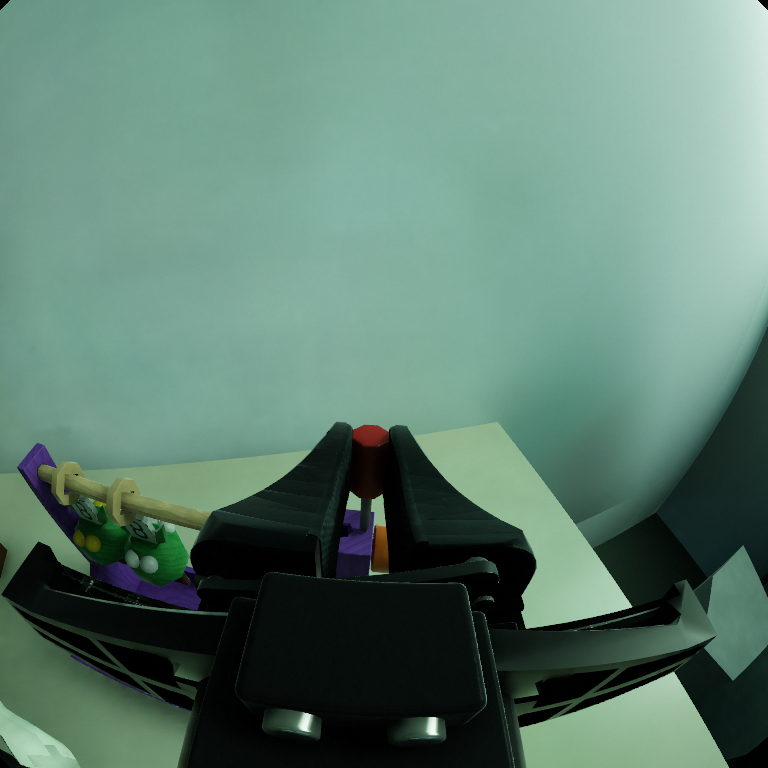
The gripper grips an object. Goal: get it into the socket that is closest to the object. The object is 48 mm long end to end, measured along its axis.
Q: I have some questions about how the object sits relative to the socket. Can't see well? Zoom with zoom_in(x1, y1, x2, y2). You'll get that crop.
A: zoom_in(310, 470, 410, 570)
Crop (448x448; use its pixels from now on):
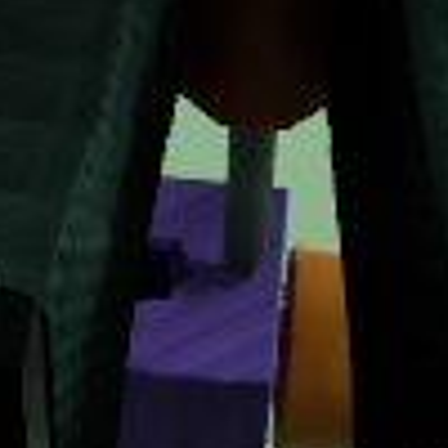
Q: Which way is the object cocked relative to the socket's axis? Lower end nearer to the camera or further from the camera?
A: nearer
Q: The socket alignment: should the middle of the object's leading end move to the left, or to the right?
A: left
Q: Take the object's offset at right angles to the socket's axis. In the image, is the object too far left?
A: No
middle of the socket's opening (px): (149, 268)
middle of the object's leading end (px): (243, 273)
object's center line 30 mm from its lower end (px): (260, 26)
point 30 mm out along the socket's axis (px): (152, 57)
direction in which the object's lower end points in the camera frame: [-0.08, 0.89, 0.44]
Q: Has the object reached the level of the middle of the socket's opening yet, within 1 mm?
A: yes
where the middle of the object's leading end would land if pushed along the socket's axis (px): (243, 276)
